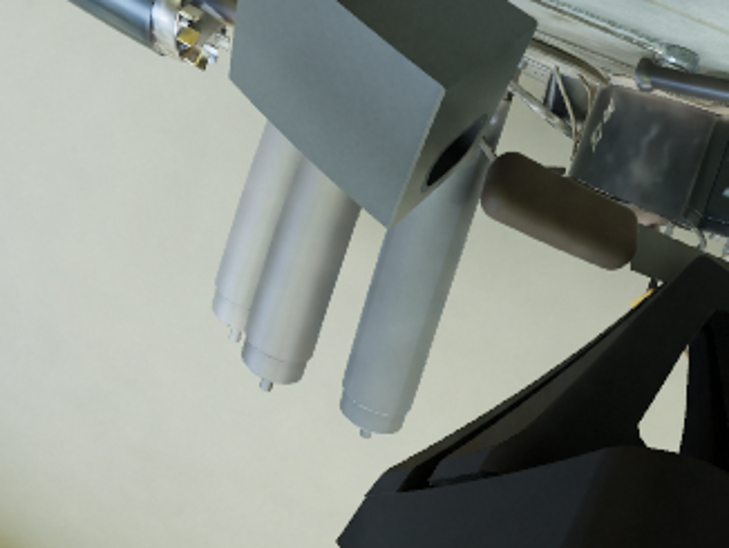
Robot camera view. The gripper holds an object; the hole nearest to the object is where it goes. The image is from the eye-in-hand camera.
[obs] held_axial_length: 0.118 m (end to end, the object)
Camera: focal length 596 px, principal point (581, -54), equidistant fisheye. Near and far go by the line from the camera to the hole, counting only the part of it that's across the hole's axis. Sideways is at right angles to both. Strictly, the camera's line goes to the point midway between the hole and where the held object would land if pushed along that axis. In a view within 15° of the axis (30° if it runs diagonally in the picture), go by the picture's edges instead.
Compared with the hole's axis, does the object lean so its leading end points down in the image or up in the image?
Down
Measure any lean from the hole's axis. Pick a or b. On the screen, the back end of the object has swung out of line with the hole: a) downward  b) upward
b
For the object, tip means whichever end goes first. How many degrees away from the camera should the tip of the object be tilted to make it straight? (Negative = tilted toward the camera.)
22°
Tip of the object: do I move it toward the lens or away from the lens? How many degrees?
Away from the lens, 22°
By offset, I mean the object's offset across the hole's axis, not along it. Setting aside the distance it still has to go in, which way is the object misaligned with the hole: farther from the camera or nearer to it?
Farther
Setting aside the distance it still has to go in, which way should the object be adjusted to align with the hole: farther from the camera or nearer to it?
Nearer
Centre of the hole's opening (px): (454, 153)
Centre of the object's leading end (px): (488, 176)
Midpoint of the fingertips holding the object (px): (714, 276)
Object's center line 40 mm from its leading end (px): (658, 255)
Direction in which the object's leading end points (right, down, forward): [-0.83, -0.53, -0.18]
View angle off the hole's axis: 78°
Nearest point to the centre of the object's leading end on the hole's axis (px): (485, 176)
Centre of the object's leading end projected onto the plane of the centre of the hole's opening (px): (458, 154)
